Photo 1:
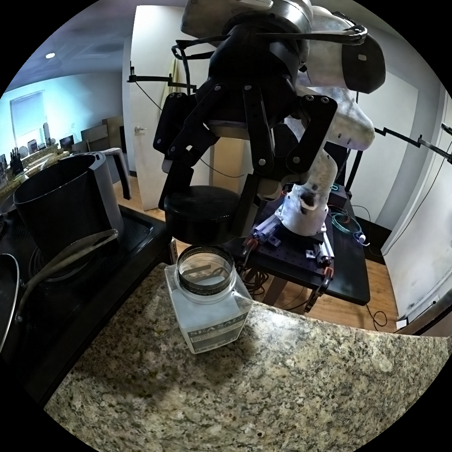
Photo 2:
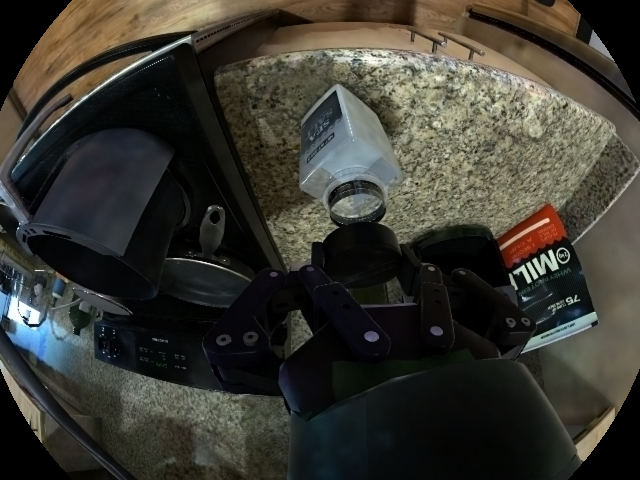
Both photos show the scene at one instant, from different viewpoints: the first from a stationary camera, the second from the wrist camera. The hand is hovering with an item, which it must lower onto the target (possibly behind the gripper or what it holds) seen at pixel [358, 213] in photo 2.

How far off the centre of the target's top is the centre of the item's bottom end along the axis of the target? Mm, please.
35.2 mm

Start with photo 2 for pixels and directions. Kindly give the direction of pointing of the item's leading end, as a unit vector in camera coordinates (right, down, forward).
[-0.01, -0.78, 0.63]

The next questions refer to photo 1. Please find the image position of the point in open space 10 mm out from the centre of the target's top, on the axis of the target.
(205, 253)

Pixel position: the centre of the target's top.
(205, 262)

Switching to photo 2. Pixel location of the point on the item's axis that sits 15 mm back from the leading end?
(362, 265)

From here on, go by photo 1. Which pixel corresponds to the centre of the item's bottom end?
(204, 222)

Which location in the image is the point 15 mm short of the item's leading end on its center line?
(205, 203)

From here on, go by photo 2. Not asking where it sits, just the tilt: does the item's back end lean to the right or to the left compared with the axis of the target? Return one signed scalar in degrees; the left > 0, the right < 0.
0

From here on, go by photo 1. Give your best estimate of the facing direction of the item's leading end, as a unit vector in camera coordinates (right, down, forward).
[-0.10, 0.85, 0.52]

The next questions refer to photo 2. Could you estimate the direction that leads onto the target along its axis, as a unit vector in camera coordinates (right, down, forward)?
[-0.04, -0.84, 0.54]

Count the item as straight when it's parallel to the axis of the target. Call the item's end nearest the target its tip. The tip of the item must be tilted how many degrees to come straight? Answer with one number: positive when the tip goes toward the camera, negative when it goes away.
+7°

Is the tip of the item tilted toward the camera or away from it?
away

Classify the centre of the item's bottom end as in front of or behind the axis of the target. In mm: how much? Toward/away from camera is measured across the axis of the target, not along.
In front, 6.1 mm

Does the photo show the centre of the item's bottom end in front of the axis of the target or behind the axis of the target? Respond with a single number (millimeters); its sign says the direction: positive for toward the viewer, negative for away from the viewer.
6.1

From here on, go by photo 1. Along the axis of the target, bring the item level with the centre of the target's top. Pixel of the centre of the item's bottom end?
(204, 256)

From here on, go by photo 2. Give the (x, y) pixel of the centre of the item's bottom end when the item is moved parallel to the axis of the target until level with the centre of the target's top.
(354, 209)

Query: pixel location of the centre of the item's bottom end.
(359, 248)

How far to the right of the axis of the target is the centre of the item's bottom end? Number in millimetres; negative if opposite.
-2.8

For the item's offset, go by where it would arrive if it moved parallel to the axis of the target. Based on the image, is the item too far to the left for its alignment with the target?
Yes

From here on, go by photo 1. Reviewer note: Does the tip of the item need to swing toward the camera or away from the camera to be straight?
The tip needs to swing 6° away from the camera.

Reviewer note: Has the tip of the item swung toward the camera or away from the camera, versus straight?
The tip has swung 6° toward the camera.
